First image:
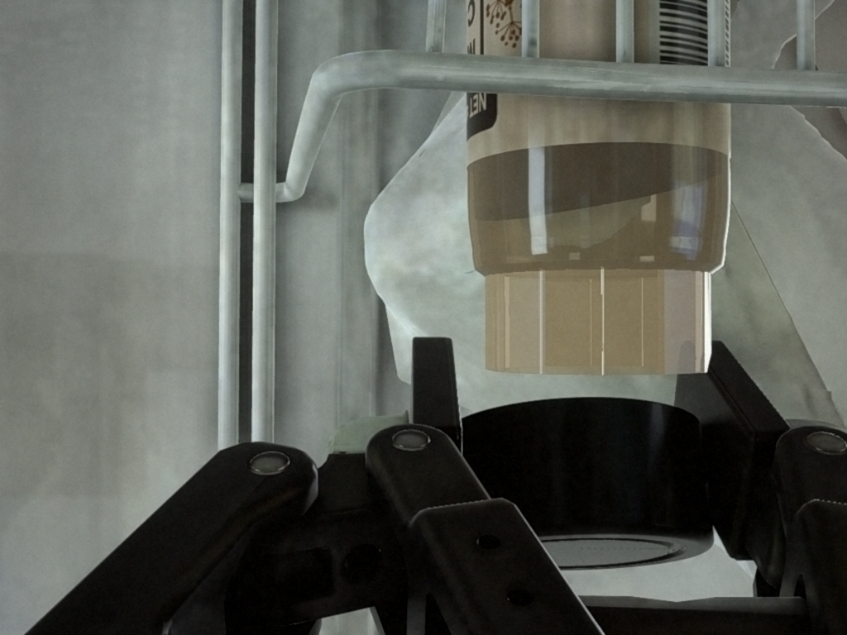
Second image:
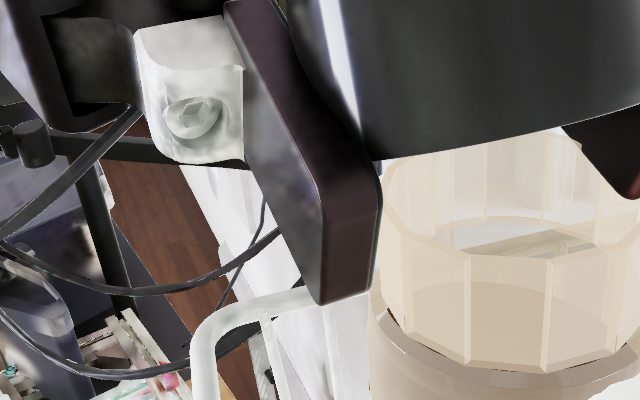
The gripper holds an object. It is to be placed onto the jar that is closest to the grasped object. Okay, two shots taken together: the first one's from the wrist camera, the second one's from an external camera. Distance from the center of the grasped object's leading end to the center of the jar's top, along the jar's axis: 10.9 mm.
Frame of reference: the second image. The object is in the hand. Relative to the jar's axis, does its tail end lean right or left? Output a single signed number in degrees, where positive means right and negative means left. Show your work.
Leading end at (486, 121)
10 mm back along its center line: (471, 44)
If it were straight, that would be at (486, 46)
The difference has a component of 16.6 px left
At about 8.26 px/mm, that's 16.6 / 8.26 = 2.0 mm
Its tail end leans asin(2.0 / 10) = 12° that way, so its leading end points right
Answer: -12
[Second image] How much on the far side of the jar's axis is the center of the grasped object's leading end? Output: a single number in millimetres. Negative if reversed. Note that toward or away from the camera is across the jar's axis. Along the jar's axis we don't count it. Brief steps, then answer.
The second image: leading end at (486, 121), jar at (511, 185)
The first image: leading end at (569, 434), jar at (595, 371)
Let g be the gap along the axis, d the offset away from the second image's camera, and s the offset to the right in the second image
s ≈ -3.4 mm
In the second image it looks 8.1 mm out along the axis: 0.87 g + 0.49 d + 0.01 s = 8.1
In the first image it looks -4.5 mm across the axis (right is positive): 0.72 d + 0.7 s = -4.5
Solving: g = 11.0 mm, d = -2.9 mm
Answer: -2.9
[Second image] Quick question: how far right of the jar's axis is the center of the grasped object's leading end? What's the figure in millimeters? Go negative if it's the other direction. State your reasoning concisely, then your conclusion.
Leading end at (486, 121), jar at (511, 185)
Gap along the axis ≈ 10.9 mm
Pushed straight on, it lands at (485, 195)
Its miss has a component of 25.9 px left
Scale that way ≈ 7.51 px/mm
Offset = 25.9 / 7.51 = 3.4 mm
Answer: -3.4
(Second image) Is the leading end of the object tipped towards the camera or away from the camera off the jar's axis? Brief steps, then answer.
If it were straight, the object would be seen about 66° from end-on
It's seen about 84° from end-on
Its tail end leans 84 - 66 = 18° away from the camera, so its leading end points towards the camera
Answer: towards
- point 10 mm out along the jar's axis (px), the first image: (595, 429)
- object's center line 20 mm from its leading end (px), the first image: (577, 552)
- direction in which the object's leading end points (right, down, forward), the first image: [-0.01, -0.93, 0.37]
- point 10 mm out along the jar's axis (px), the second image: (513, 118)
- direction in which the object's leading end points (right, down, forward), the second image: [0.23, 0.96, 0.15]
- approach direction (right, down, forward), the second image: [0.11, 0.86, 0.50]
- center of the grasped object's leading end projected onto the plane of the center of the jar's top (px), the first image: (569, 370)
